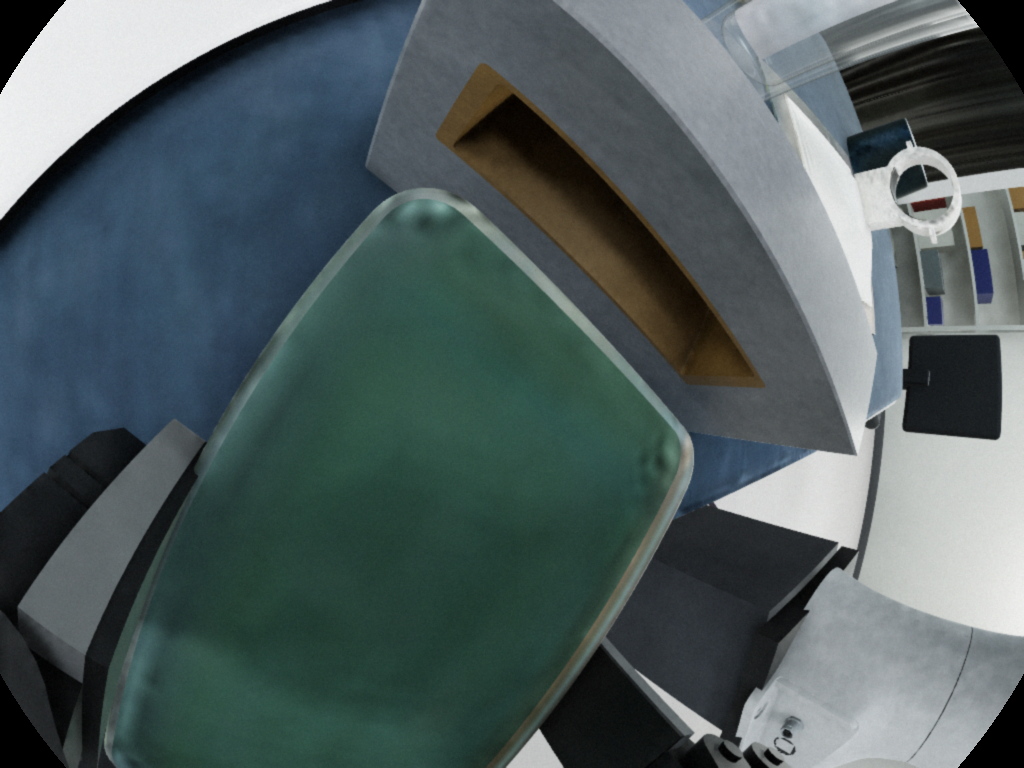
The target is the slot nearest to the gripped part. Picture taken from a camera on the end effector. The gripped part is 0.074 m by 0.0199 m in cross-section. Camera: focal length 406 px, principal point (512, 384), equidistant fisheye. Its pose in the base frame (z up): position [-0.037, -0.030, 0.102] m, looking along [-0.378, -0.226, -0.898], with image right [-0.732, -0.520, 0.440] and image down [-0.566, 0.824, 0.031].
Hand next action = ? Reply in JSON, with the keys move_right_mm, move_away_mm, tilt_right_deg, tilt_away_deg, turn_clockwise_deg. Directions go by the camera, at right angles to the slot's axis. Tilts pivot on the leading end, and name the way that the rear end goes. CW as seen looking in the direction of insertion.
{"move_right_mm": 0.4, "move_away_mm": 0.0, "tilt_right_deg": -1, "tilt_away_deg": 1, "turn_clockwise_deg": -5}
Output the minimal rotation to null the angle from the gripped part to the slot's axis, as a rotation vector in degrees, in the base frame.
[-1, 0, -1]
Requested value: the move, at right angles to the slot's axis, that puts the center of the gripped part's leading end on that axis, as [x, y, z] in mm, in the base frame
[-0.3, 0.0, 0.1]
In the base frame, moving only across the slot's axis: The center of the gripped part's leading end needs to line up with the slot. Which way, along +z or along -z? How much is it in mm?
0.1 mm +z
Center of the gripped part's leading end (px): (569, 340)
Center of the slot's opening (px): (620, 259)
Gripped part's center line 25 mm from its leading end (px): (492, 467)
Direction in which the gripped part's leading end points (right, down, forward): [0.51, -0.82, 0.24]
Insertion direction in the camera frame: [0.53, -0.82, 0.23]
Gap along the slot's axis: 20.3 mm
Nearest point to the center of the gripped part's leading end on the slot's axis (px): (571, 341)
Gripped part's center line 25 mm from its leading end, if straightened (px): (490, 466)
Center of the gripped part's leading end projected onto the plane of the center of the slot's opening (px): (619, 258)
